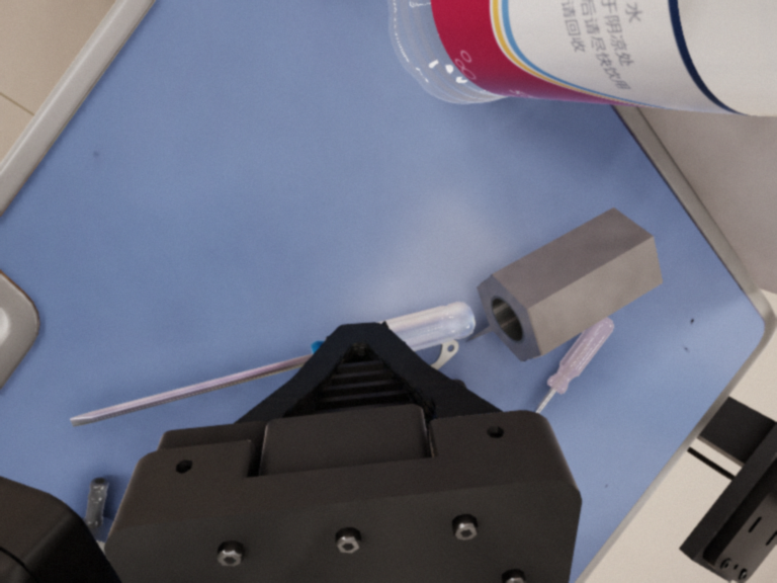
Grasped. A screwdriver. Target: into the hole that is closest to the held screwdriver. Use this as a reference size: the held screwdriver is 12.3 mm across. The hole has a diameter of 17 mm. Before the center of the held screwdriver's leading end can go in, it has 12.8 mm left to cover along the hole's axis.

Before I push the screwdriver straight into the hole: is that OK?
No. Tilt the screwdriver's tail end 14 degrees toward the bottom of the picture, pivoting on its leading end. Move the screwdriver 0.0070 m toward the bottom of the picture and 0.0053 m to the far side. Then push it straight in.
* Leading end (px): (471, 316)
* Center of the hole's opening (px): (507, 319)
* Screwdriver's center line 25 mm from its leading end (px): (403, 334)
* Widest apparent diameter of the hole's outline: 48 px
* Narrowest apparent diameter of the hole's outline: 19 px
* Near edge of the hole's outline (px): (515, 315)
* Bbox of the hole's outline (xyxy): [492, 298, 522, 341]
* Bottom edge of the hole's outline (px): (519, 340)
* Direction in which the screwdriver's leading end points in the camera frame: [0.95, -0.23, 0.22]
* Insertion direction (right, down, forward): [0.86, -0.45, 0.24]
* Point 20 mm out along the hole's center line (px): (460, 346)
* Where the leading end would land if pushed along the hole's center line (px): (501, 299)
